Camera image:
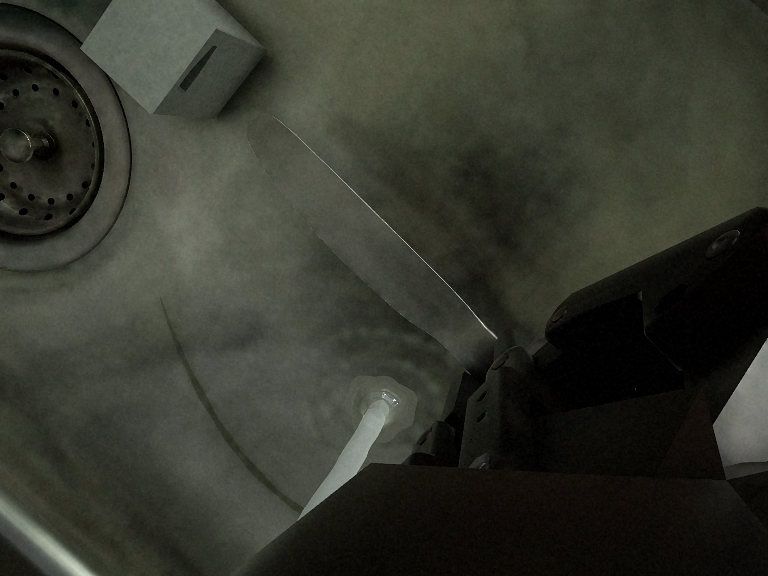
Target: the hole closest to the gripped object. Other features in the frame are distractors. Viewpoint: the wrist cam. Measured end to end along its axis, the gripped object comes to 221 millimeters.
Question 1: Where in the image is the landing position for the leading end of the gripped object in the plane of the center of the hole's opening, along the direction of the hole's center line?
(194,67)
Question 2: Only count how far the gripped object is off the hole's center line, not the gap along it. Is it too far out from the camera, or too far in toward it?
Too far in toward the camera, 2.3 mm.
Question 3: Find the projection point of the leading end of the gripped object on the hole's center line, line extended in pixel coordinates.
(252,122)
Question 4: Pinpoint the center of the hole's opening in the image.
(196,69)
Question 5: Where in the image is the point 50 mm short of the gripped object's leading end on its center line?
(355,226)
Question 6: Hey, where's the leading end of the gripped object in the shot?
(250,120)
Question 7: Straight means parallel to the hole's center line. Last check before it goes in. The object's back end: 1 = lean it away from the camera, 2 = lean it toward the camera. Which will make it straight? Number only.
1
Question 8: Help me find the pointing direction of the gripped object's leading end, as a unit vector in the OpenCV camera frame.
[-0.70, -0.71, 0.11]
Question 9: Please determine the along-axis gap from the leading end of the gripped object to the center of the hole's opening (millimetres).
24.4 mm
